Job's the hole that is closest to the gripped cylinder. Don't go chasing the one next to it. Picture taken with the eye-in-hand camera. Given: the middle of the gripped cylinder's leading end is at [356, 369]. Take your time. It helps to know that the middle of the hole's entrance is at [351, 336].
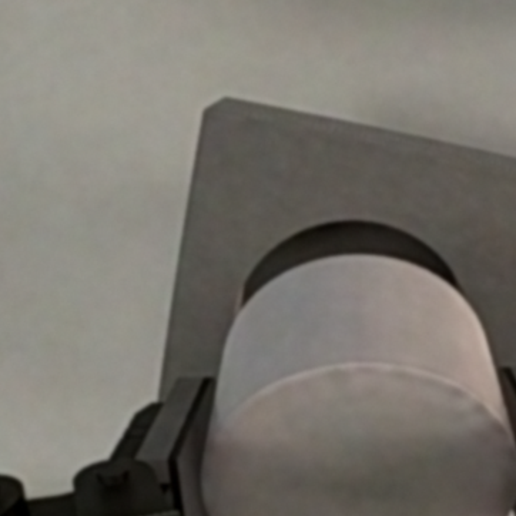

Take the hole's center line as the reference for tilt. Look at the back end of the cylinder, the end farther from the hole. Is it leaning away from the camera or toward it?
Away
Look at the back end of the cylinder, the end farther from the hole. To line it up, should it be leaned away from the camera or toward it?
Toward it
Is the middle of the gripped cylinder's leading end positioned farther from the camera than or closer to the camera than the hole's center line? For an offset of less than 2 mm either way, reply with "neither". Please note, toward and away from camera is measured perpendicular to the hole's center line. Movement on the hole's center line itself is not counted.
closer
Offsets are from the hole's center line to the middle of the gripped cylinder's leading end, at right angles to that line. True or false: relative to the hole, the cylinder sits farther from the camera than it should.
False
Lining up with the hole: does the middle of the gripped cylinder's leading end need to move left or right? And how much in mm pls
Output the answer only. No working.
1 mm left
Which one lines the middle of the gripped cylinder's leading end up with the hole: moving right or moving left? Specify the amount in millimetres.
1 mm left
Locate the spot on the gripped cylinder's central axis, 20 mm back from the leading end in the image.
[358, 432]
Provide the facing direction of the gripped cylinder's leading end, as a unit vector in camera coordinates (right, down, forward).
[0.00, -0.45, 0.90]
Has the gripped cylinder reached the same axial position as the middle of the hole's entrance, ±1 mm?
no
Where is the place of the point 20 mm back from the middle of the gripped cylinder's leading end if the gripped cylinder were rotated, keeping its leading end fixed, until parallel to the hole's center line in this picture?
[358, 413]
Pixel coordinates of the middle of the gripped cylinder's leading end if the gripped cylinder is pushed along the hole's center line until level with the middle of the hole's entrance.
[352, 313]
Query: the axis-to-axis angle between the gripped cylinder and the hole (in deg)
12
